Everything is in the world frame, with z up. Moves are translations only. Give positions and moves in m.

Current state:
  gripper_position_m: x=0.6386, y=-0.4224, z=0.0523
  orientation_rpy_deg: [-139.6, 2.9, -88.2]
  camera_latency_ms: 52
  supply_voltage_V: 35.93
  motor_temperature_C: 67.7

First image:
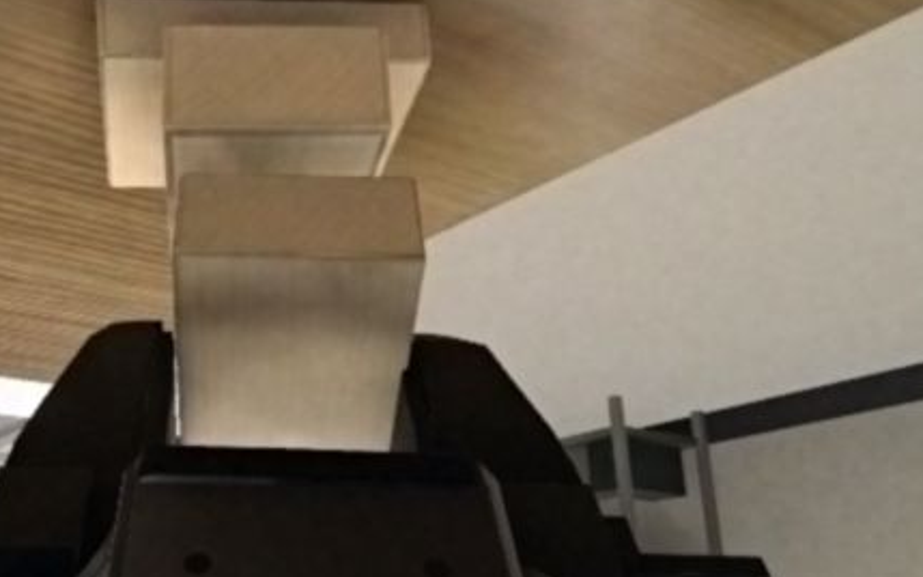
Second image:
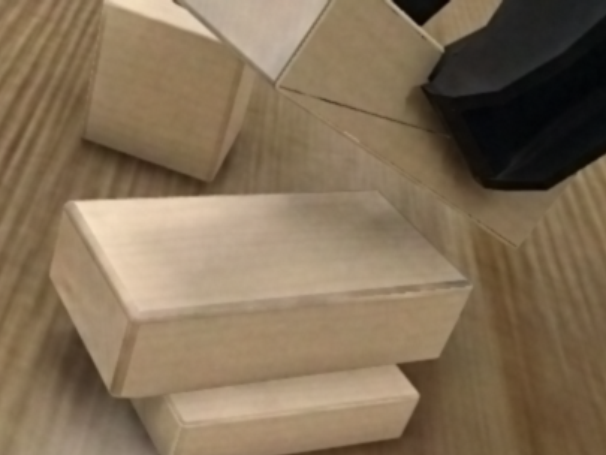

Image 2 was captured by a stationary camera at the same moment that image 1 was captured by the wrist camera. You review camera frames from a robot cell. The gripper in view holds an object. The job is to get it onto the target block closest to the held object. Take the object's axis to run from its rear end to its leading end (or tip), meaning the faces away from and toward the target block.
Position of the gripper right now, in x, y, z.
x=0.6386, y=-0.4224, z=0.0523

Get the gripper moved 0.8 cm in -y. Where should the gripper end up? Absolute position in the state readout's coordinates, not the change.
x=0.6386, y=-0.4304, z=0.0523
